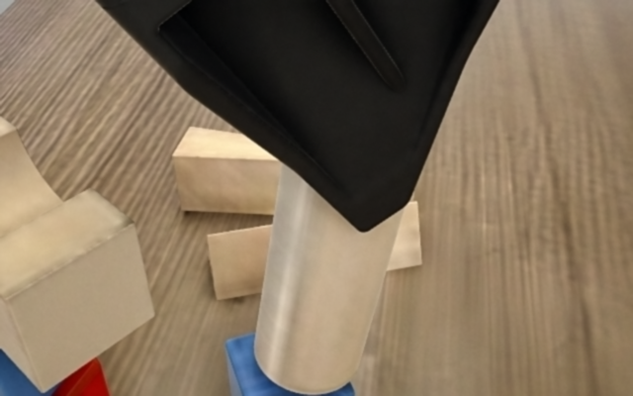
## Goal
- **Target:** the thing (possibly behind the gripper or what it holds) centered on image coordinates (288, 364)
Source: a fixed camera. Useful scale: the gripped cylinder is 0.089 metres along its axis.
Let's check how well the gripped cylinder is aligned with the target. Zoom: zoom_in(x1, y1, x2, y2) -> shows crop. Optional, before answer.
zoom_in(180, 86, 490, 396)
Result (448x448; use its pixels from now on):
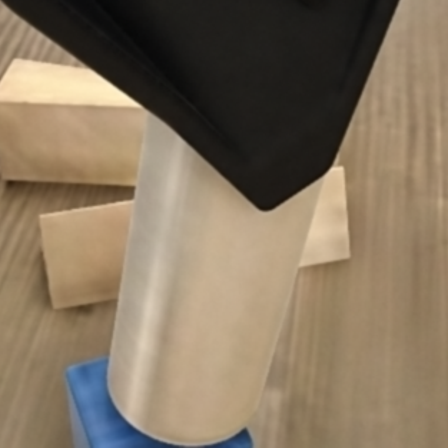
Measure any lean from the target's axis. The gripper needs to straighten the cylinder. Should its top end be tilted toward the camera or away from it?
toward
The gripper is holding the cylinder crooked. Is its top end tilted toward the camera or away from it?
away
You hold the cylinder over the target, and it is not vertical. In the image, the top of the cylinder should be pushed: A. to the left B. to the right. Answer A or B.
A
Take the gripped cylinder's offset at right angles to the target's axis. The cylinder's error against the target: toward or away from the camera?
Away
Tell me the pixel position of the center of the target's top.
(156, 402)
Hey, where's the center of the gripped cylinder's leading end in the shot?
(184, 382)
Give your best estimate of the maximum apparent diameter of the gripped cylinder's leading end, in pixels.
155 px
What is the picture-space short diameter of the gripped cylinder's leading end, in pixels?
119 px
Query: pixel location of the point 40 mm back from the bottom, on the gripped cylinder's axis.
(218, 225)
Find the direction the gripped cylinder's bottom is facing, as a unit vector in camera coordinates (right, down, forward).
[-0.15, 0.78, 0.61]
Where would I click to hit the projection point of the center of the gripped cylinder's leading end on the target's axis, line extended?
(156, 389)
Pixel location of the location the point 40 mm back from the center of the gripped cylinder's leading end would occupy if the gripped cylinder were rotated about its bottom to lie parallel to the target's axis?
(182, 229)
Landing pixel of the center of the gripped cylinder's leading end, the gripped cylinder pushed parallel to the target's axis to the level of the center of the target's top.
(184, 396)
